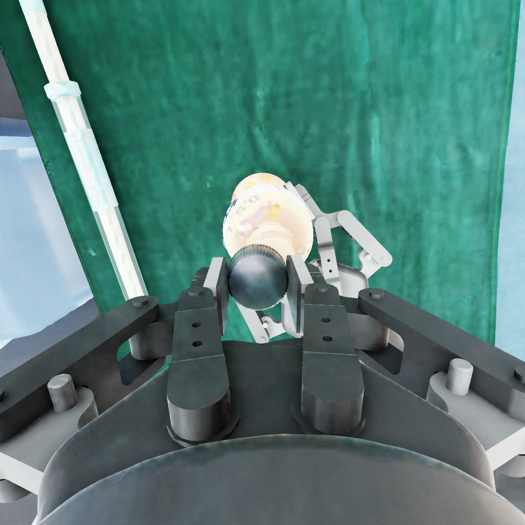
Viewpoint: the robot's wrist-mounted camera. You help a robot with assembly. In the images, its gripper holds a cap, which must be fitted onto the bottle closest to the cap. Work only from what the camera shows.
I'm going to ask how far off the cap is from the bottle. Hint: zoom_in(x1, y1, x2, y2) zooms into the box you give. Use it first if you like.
zoom_in(210, 190, 360, 340)
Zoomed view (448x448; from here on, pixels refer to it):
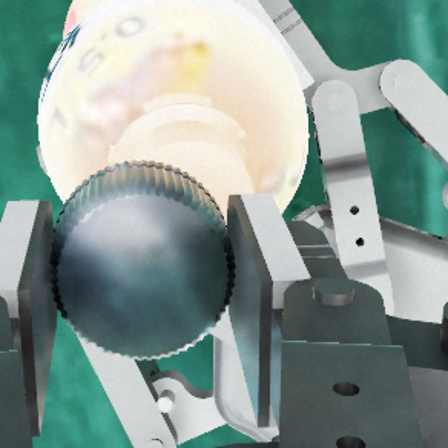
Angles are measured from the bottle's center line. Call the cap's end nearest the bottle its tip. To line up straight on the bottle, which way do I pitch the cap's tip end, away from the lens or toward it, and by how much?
Toward the lens, 4°
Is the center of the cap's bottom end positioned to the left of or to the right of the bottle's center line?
left
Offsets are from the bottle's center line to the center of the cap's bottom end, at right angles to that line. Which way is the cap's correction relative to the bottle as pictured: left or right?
Right
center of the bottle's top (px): [189, 204]
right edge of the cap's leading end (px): [227, 233]
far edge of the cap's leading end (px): [151, 326]
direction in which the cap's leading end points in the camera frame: [-0.04, -0.27, 0.96]
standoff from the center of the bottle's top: 18.3 mm
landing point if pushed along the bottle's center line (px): [138, 209]
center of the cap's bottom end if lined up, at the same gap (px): [196, 239]
